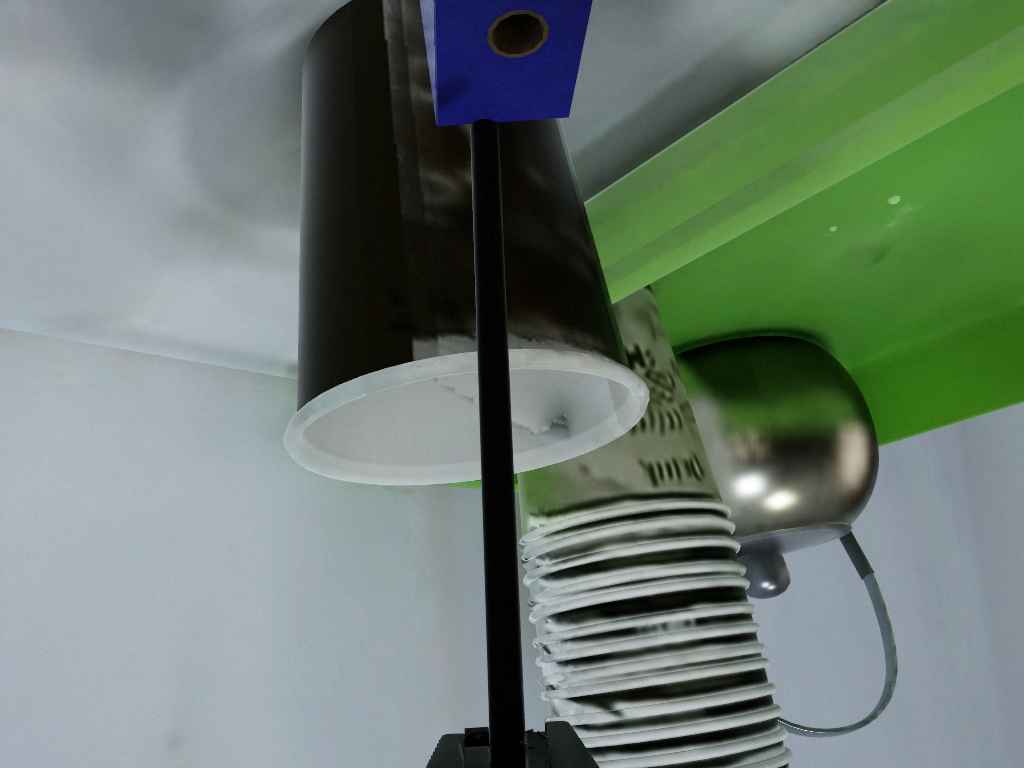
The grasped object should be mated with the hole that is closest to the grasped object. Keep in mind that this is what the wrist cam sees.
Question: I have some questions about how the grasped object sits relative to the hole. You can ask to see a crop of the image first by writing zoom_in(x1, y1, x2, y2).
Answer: zoom_in(350, 0, 720, 370)
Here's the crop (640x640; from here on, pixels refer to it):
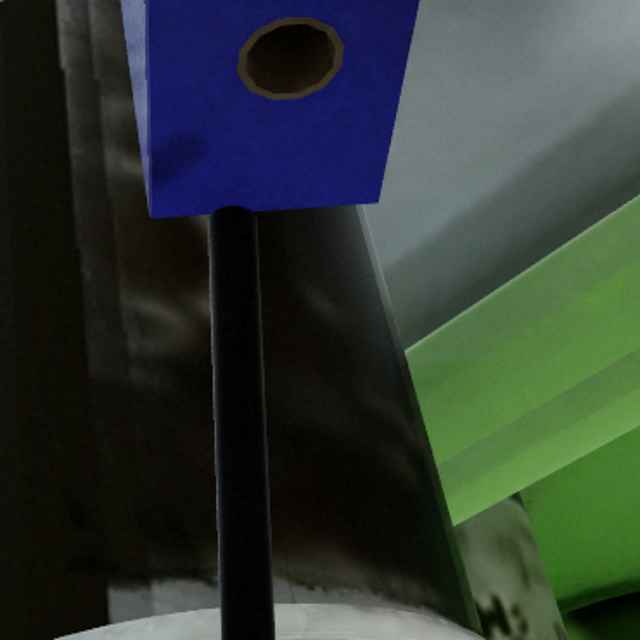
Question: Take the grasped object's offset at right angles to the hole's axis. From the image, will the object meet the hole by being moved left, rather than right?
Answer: No
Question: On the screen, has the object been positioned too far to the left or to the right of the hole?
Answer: It has been positioned too far to the left.
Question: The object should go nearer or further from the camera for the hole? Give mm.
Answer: Nearer, 5.9 mm.
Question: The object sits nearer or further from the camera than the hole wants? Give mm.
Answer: Further, 5.9 mm.
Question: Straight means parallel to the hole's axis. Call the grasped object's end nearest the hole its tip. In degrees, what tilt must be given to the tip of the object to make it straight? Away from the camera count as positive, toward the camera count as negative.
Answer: +2°
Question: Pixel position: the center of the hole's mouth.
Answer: x=290, y=59
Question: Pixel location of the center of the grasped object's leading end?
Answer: x=232, y=221
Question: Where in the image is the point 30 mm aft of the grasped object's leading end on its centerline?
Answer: x=244, y=541
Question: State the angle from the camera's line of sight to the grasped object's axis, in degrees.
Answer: 54 degrees
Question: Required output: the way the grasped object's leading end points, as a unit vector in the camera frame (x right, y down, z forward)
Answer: [-0.04, -0.95, 0.32]
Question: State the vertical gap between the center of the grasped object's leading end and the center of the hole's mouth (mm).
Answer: 10.5 mm
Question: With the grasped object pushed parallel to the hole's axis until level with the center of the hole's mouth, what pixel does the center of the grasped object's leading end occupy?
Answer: x=217, y=124
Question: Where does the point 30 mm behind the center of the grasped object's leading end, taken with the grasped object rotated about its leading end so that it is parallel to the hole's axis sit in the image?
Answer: x=281, y=531
